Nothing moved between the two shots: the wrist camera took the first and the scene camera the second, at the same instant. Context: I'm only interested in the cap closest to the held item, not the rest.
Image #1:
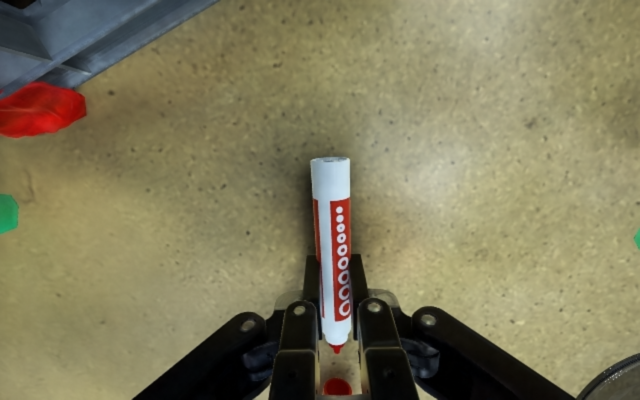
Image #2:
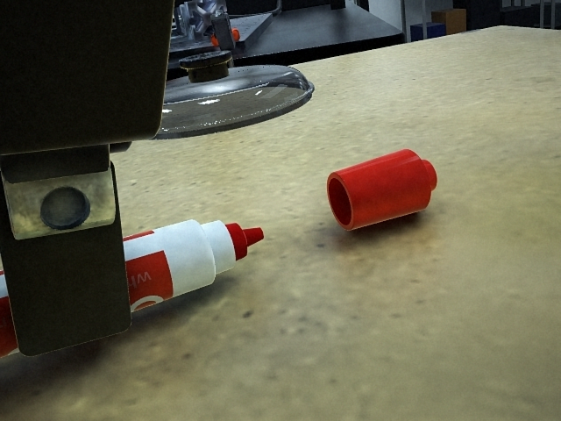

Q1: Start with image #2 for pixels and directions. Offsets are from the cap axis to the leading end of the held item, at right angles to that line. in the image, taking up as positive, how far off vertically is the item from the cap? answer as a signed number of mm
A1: -1.9 mm
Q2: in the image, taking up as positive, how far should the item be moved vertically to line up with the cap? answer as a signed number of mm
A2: +1.9 mm
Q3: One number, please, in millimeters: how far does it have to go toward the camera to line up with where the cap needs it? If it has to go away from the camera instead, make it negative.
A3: -2.5 mm
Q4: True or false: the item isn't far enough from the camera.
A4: True
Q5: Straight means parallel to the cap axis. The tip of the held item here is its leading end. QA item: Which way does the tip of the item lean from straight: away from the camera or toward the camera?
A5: The tip leans 9.0° away from the camera.
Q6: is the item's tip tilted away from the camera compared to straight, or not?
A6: yes
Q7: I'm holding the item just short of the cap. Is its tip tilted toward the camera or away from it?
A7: Away from the camera.
